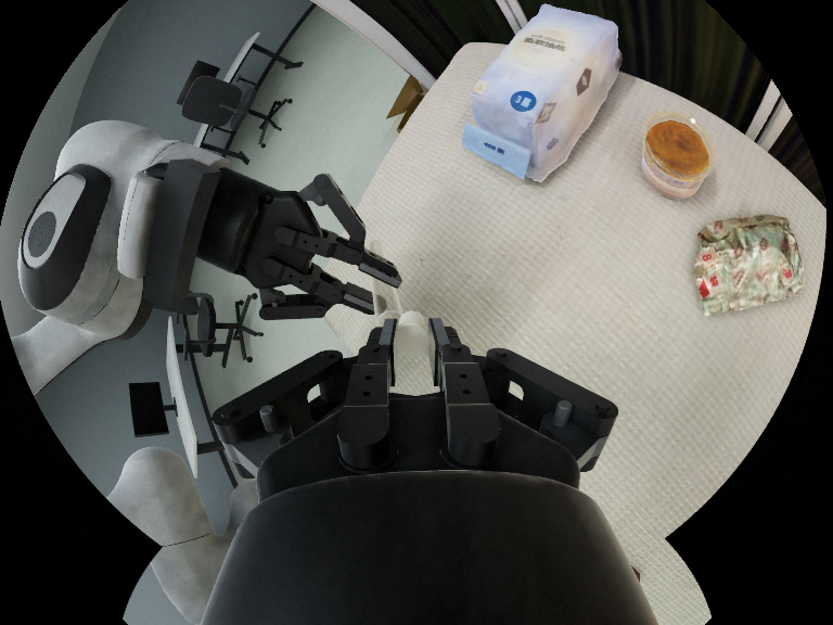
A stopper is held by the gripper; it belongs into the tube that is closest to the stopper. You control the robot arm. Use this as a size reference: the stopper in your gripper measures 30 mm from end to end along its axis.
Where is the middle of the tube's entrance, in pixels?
(390, 323)

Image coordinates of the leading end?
(411, 322)

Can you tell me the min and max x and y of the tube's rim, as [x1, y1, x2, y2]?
[378, 312, 403, 334]

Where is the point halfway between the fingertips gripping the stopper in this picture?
(413, 339)

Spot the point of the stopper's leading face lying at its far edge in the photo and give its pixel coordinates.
(414, 334)

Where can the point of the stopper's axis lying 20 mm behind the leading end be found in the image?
(412, 334)

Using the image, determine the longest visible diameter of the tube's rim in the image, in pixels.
26

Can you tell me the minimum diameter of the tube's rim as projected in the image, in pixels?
22

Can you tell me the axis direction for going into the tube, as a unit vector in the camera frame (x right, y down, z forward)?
[-0.18, -0.47, 0.86]

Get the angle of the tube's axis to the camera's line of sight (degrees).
31

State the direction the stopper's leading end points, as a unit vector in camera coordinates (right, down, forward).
[-0.03, -0.30, 0.95]

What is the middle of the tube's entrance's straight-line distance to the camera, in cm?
20.1 cm

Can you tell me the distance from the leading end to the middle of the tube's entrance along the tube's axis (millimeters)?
13.7

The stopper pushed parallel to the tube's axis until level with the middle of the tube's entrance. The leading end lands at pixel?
(408, 312)

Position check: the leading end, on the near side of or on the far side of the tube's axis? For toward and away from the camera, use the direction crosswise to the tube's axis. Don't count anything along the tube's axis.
near side

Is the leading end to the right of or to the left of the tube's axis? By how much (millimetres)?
13.7 mm right

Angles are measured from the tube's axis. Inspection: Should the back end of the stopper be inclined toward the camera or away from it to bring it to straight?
The back end should be inclined 13° away from the camera.

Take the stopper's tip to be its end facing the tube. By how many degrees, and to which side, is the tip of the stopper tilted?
6° to the right
